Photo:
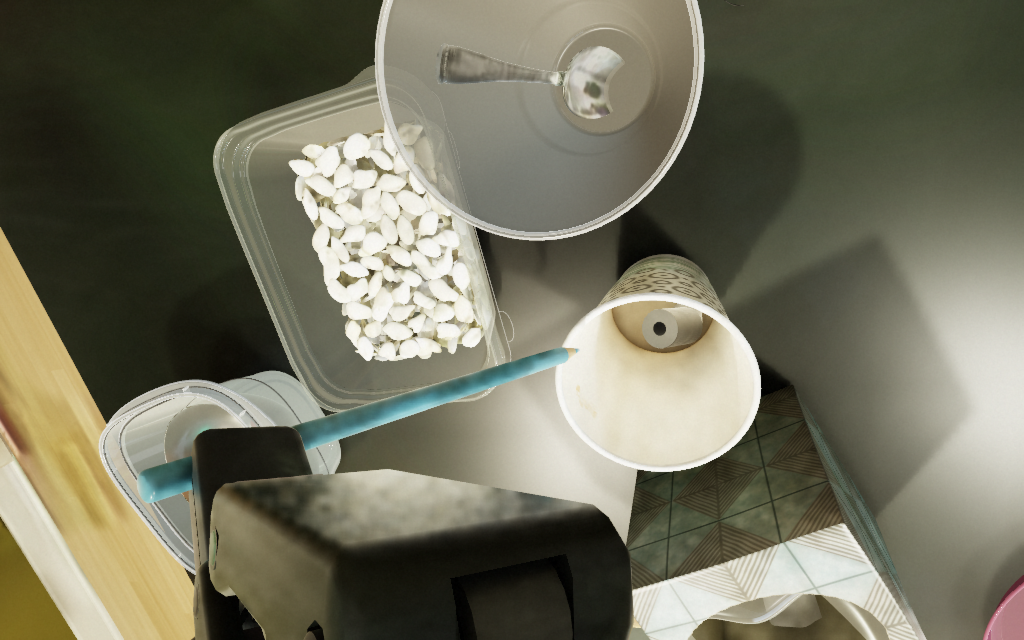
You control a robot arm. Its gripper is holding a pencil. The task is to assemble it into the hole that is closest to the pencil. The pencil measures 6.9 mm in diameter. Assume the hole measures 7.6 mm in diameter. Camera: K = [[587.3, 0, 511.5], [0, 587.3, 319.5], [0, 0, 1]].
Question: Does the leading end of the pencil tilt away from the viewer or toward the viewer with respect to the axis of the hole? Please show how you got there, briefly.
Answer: Leading end at (578, 349)
50 mm back along its center line: (510, 371)
If it were straight, that would be at (502, 360)
The difference has a component of 6.4 px toward the viewer
At about 1.99 px/mm, that's 6.4 / 1.99 = 3.2 mm
Its back end leans asin(3.2 / 50) = 4° that way, so its leading end points away from the viewer
So: away
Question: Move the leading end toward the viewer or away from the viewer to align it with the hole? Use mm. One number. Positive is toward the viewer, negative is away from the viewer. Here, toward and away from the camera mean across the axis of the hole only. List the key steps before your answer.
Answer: Leading end at (578, 349), hole at (659, 328)
Gap along the axis ≈ 78.4 mm
Pushed straight in, it lands at (662, 337)
Its miss has a component of 1.2 px toward the viewer
Scale that way ≈ 1.7 px/mm
Offset = 1.2 / 1.7 = 0.7 mm
So: -0.7
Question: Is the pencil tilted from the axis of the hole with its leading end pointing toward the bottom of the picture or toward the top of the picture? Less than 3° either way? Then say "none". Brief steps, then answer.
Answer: Leading end at (578, 349)
50 mm back along its center line: (510, 371)
If it were straight, that would be at (502, 360)
The difference has a component of 11.3 px toward the bottom of the picture
At about 2.69 px/mm, that's 11.3 / 2.69 = 4.2 mm
Its back end leans asin(4.2 / 50) = 5° that way, so its leading end points toward the top of the picture
So: up
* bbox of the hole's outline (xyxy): [653, 321, 666, 335]
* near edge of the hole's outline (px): (666, 327)
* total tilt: 6°
